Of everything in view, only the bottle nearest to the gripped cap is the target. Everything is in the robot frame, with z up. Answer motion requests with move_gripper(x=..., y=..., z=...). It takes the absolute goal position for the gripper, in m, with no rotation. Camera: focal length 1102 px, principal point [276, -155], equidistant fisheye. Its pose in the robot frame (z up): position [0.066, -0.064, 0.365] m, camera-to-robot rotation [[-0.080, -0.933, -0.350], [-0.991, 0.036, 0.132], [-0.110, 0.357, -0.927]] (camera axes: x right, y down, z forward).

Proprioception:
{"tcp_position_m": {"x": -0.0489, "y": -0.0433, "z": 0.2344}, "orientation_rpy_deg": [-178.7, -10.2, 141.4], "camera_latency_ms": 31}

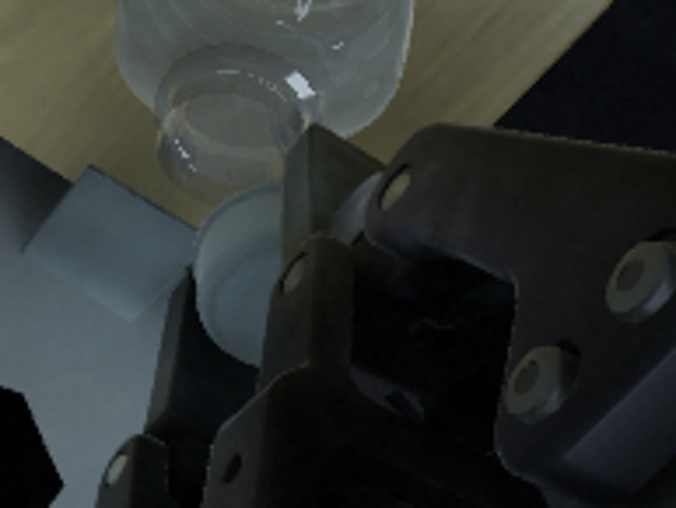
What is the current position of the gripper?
{"x": -0.0489, "y": -0.0433, "z": 0.2344}
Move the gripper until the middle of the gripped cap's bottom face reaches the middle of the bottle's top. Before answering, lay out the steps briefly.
Now at {"x": -0.0489, "y": -0.0433, "z": 0.2344}
Move by {"x": -0.0003, "y": 0.0133, "z": -0.0268}
x: -0.0489 - 0.0003 = -0.0492
y: -0.0433 + 0.0133 = -0.0300
z: 0.2344 - 0.0268 = 0.2076
Answer: move_gripper(x=-0.0492, y=-0.0300, z=0.2076)
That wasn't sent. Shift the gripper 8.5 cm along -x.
move_gripper(x=-0.1339, y=-0.0433, z=0.2344)
